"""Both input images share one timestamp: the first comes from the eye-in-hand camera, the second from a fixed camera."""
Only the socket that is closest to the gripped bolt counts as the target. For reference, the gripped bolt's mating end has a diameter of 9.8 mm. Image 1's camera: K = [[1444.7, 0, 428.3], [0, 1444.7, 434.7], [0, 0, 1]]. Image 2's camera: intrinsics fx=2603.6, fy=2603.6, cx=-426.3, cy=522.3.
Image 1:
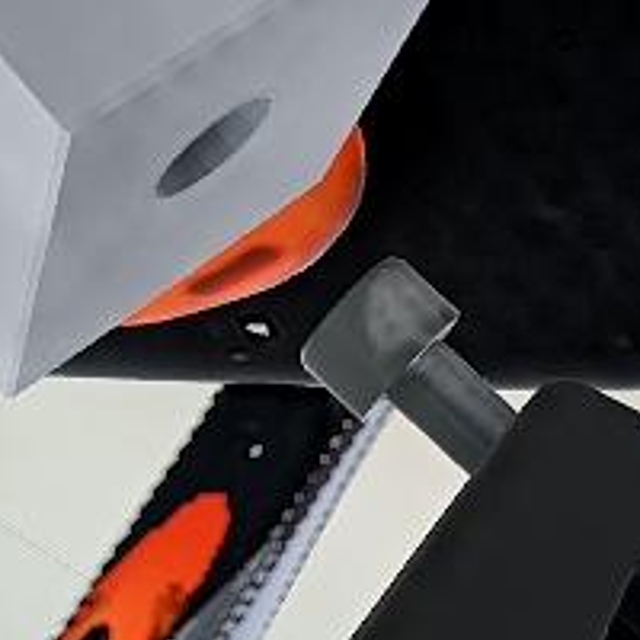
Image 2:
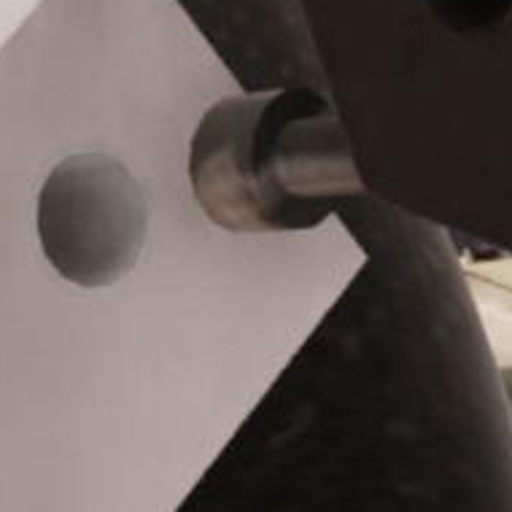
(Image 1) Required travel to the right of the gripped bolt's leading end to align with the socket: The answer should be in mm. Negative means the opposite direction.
+0.1
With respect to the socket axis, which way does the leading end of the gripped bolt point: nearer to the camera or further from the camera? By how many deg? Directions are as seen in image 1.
0.7° further
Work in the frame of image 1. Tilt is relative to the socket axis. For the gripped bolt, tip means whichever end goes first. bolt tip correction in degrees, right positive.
7.1
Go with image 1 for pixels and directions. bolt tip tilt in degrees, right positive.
-7.1
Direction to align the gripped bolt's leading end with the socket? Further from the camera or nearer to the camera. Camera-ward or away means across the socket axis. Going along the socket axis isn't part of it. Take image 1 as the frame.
further
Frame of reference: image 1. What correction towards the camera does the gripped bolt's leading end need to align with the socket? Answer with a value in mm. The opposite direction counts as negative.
-2.8
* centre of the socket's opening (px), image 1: (213, 148)
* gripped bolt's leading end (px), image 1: (345, 306)
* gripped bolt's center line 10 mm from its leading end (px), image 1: (455, 407)
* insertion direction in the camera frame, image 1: [-0.65, -0.76, 0.00]
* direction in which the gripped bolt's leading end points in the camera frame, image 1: [-0.73, -0.68, 0.01]
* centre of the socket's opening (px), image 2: (92, 219)
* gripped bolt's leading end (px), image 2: (232, 164)
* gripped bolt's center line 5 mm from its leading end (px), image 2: (288, 159)
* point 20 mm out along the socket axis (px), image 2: (278, 195)
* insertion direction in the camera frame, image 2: [-0.45, -0.02, 0.89]
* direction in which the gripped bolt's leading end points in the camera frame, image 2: [-0.56, -0.05, 0.83]
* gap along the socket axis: 14.4 mm
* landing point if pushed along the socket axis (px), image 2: (101, 184)
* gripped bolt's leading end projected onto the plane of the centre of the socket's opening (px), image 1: (205, 141)
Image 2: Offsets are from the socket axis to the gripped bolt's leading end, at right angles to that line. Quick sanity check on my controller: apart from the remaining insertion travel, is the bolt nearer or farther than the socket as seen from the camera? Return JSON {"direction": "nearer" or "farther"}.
{"direction": "farther"}
